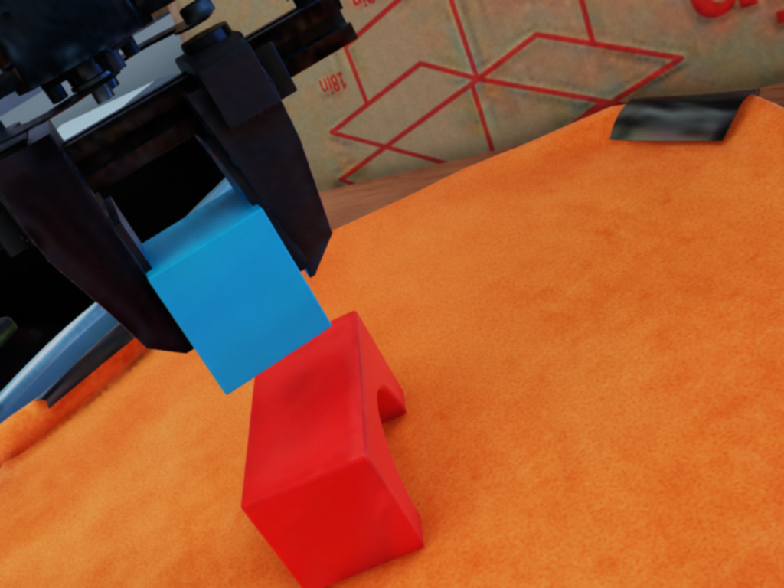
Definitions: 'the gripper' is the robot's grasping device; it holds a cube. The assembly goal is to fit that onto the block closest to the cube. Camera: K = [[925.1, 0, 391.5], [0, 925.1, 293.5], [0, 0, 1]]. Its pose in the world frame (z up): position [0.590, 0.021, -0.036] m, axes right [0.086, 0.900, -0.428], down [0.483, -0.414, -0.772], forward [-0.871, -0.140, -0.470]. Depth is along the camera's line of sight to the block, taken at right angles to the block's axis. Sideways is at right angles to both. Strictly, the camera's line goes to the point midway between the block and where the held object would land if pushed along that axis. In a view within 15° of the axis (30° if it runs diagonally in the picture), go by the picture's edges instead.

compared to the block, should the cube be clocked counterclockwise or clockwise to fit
clockwise

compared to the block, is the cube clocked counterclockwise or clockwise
counterclockwise

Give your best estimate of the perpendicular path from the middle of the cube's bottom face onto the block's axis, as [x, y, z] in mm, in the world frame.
[0.0, 0.0, 0.0]

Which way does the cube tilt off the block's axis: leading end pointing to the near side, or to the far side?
near side

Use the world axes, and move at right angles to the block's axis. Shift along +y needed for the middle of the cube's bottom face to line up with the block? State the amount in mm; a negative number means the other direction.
0

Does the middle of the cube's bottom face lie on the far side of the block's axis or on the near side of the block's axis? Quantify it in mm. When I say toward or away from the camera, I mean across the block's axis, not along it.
0 mm

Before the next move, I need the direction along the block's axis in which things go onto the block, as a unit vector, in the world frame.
[0.00, 0.00, -1.00]

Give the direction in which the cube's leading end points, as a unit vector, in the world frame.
[0.09, 0.02, -1.00]
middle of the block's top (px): [303, 397]
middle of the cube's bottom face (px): [265, 339]
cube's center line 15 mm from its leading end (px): [230, 284]
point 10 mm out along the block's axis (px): [282, 365]
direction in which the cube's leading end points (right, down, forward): [0.45, 0.81, 0.39]

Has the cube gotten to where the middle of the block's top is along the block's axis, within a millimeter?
no
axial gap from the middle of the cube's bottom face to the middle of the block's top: 18 mm
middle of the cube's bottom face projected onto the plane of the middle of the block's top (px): [303, 397]
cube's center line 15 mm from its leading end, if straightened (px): [231, 286]
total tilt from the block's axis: 5.3°
